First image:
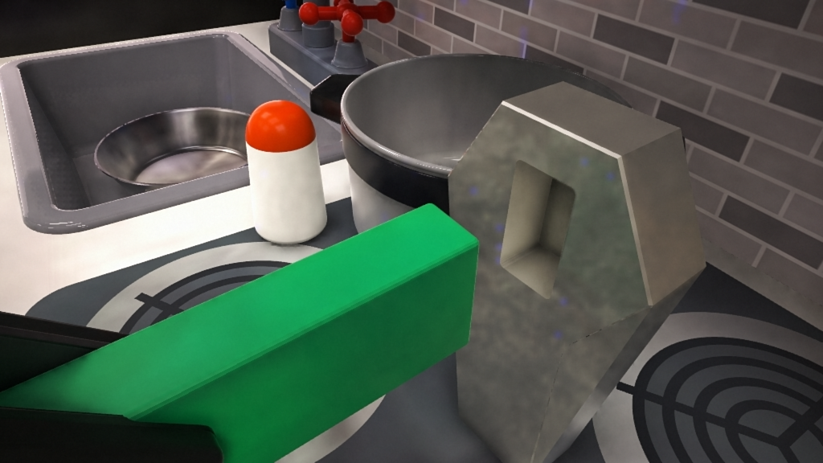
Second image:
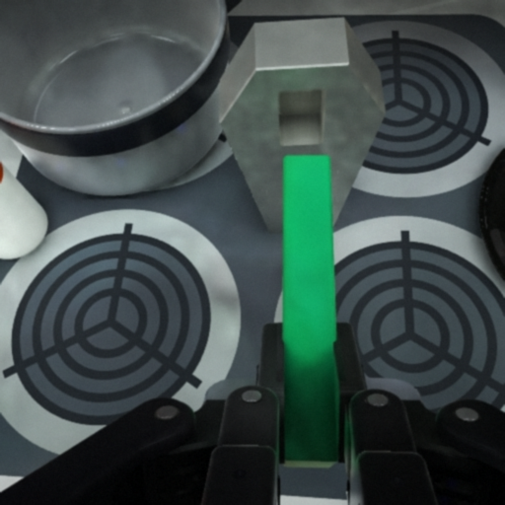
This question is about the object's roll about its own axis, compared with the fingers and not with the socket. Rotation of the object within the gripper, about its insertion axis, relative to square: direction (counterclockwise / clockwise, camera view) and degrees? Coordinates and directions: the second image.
clockwise, 2°

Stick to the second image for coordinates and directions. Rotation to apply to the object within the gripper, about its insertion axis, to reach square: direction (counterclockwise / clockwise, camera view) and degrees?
counterclockwise, 2°

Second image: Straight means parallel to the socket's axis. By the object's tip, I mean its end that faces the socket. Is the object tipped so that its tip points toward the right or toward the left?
Its tip points toward the right.

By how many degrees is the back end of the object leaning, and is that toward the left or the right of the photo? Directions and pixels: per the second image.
2°, toward the left.

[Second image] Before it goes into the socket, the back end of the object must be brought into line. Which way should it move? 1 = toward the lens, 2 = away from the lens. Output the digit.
1

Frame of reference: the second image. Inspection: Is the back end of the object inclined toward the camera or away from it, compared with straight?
The back end is inclined 3° away from the camera.
